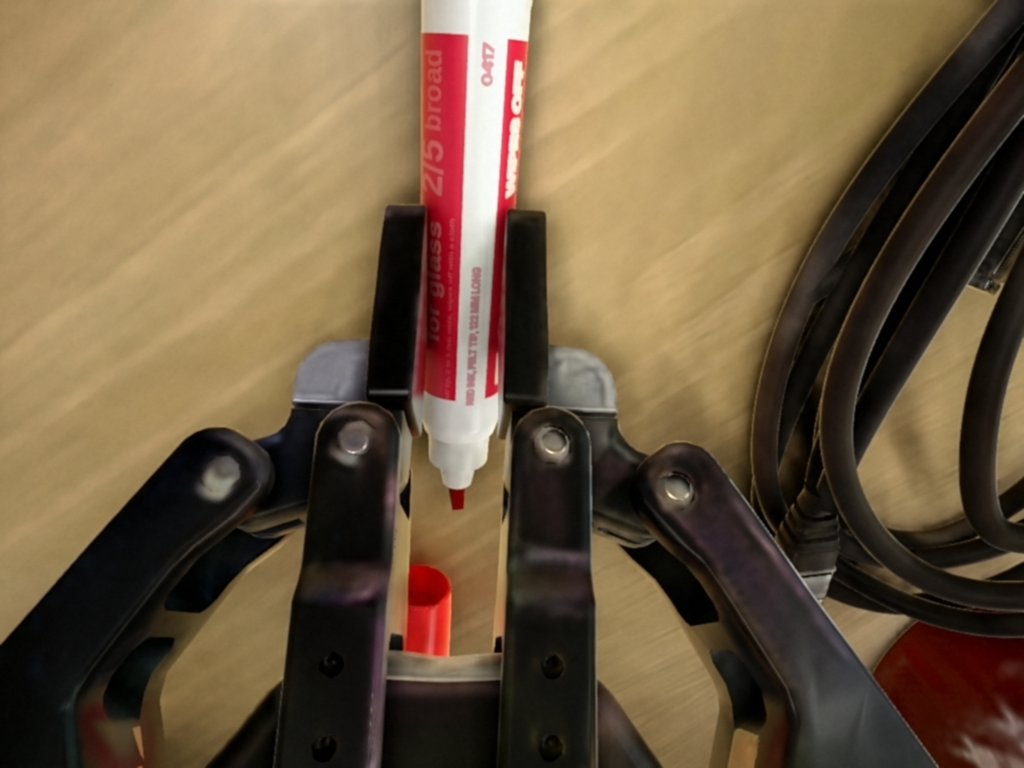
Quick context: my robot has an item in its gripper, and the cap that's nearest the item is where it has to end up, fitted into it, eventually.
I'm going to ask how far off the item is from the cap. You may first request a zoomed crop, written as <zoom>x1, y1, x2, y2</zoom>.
<zoom>300, 370, 600, 670</zoom>
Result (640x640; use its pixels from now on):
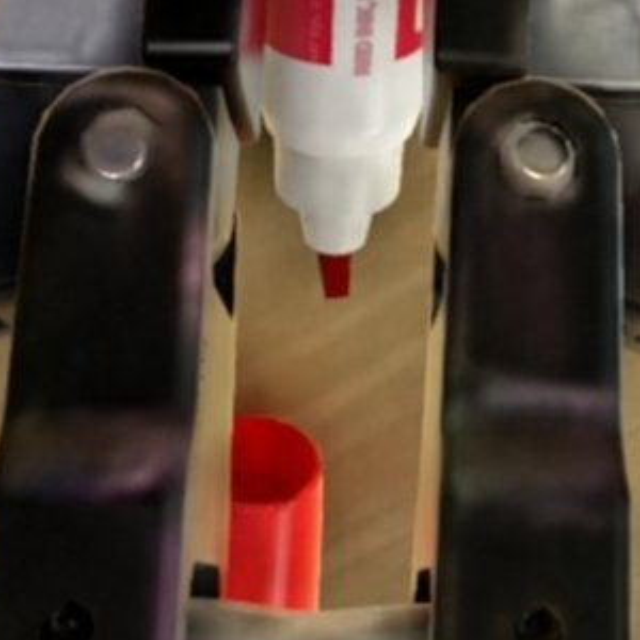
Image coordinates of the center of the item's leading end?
(334, 291)
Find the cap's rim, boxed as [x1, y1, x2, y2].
[193, 419, 316, 504]
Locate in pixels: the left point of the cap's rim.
(193, 455)
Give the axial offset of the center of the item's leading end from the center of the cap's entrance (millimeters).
24 mm
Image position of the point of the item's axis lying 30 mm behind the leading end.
(344, 41)
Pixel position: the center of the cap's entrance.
(254, 460)
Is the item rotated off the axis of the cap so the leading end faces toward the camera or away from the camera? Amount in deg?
Away, 1°
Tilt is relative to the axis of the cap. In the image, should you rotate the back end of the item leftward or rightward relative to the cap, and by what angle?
Rightward, 4°
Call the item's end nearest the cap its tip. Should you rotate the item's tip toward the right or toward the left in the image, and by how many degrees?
Toward the left, 4°
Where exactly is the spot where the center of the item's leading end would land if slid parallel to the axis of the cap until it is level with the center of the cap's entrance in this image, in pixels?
(314, 462)
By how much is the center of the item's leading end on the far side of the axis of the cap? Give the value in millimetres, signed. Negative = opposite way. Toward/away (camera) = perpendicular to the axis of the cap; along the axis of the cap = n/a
0
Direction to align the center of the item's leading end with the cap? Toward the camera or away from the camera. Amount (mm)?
0 mm
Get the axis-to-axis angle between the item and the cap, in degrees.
4°
